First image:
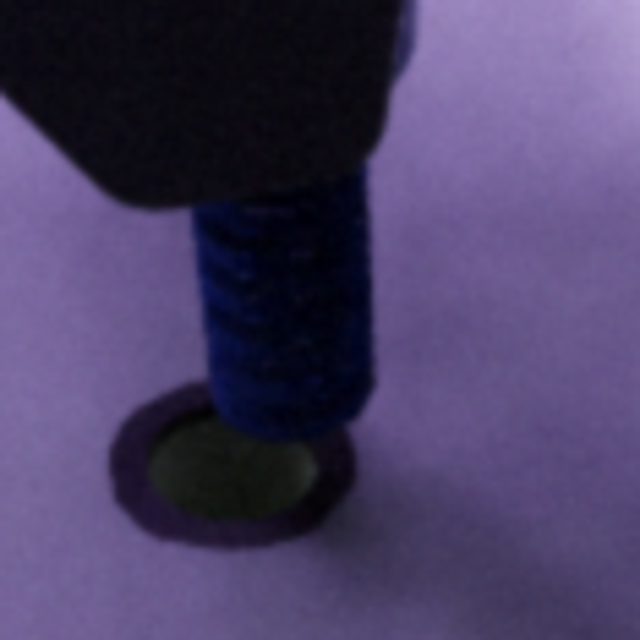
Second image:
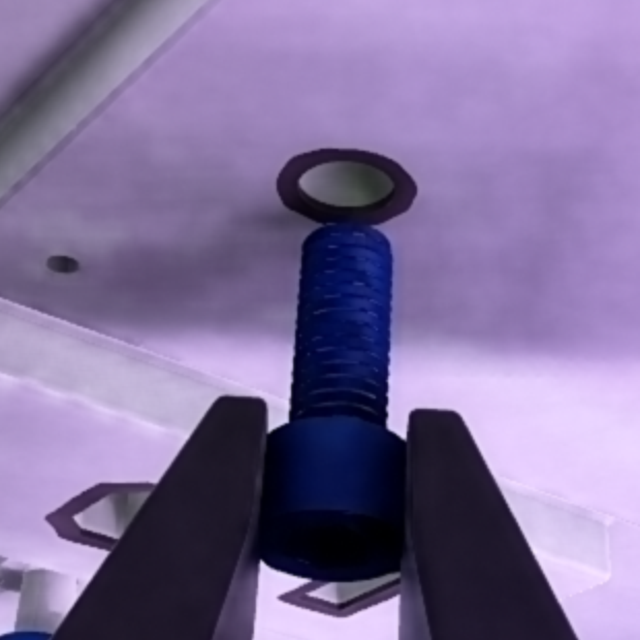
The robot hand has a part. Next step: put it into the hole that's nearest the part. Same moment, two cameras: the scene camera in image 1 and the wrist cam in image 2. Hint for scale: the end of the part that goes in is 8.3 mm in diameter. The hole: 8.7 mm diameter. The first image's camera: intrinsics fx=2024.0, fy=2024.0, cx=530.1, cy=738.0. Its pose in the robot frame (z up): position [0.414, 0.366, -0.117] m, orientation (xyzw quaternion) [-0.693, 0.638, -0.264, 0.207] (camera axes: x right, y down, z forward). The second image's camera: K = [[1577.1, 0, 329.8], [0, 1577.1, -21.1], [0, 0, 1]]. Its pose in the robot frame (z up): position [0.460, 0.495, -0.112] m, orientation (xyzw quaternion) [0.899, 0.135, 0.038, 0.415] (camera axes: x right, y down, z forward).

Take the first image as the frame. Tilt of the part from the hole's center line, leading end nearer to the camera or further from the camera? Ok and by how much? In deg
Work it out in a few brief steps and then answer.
Leading end at [293, 388]
10 mm back along its center line: [281, 230]
If it were straight, that would be at [295, 227]
The difference has a component of 3.1 px nearer to the camera
At about 13.34 px/mm, that's 3.1 / 13.34 = 0.2 mm
Its rear end leans asin(0.2 / 10) = 1° that way, so its leading end points further from the camera
So: 1° further
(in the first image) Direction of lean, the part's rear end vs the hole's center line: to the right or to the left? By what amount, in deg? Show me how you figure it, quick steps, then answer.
Leading end at [293, 388]
10 mm back along its center line: [281, 230]
If it were straight, that would be at [295, 227]
The difference has a component of 13.9 px to the left
At about 21.46 px/mm, that's 13.9 / 21.46 = 0.6 mm
Its rear end leans asin(0.6 / 10) = 3° that way, so its leading end points to the right
So: 3° left
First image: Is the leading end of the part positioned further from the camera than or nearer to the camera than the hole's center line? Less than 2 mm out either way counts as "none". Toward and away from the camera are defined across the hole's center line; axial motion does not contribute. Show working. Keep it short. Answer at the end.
The first image: leading end at [293, 388], hole at [232, 461]
The second image: leading end at [347, 249], hole at [346, 188]
Let g be the gap along the axis, d the offset away from the first image's camera, and s the offset to the right in the first image
s ≈ 3.1 mm
In the first image it looks 3.6 mm out along the axis: 0.72 g + 0.69 d - 0.01 s = 3.6
In the second image it looks 0.4 mm across the axis (right is positive): 0.99 d - 0.13 s = 0.4
Solving: g = 4.3 mm, d = 0.8 mm
So: none
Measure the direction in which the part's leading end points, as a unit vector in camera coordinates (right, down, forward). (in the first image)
[-0.04, 0.60, 0.80]
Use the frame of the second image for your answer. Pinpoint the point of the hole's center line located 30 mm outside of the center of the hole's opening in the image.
[332, 511]
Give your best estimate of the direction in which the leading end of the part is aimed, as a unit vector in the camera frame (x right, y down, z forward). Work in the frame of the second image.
[0.06, -0.71, 0.70]
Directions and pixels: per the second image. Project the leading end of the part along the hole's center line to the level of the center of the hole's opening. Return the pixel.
[349, 208]
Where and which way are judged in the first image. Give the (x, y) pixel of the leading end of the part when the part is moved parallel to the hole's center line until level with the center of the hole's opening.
[292, 451]
